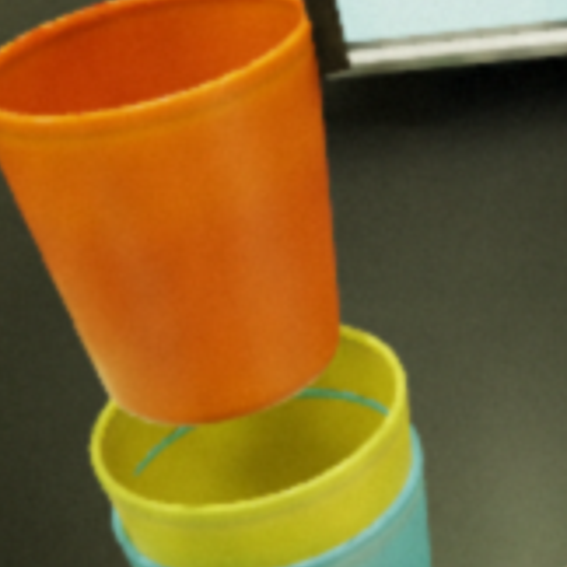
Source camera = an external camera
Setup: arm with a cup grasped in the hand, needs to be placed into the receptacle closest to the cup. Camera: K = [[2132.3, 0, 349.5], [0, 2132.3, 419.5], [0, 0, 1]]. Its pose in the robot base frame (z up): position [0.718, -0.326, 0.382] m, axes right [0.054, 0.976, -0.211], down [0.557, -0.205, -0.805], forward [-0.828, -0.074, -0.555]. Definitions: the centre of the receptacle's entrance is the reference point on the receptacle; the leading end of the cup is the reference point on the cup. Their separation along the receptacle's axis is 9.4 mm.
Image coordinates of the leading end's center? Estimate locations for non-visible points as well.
(227, 373)

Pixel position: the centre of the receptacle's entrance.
(246, 410)

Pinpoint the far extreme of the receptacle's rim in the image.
(223, 335)

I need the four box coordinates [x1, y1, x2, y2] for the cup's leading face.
[121, 320, 333, 431]

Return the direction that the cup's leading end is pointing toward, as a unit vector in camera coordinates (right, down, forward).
[0.20, 0.85, 0.48]

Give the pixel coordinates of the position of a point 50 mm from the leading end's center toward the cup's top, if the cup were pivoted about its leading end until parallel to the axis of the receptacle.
(173, 193)

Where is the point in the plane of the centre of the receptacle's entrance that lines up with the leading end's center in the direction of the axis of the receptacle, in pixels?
(236, 405)

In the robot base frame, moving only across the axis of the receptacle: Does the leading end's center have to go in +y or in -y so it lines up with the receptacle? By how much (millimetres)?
+y, 2 mm

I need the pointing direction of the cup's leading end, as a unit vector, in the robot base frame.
[0.08, -0.01, -1.00]

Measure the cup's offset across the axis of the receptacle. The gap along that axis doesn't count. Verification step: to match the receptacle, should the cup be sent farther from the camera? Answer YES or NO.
NO

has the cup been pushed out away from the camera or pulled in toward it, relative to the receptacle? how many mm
pushed out away from the camera, 3 mm

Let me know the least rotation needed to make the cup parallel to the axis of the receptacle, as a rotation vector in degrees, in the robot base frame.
[1, 5, 0]

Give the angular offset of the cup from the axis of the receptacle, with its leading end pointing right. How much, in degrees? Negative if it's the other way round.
-1

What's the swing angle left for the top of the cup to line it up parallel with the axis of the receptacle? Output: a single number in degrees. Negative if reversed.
1

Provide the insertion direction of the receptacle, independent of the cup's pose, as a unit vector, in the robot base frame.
[0.00, 0.00, -1.00]

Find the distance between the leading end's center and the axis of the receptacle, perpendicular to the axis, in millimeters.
4 mm
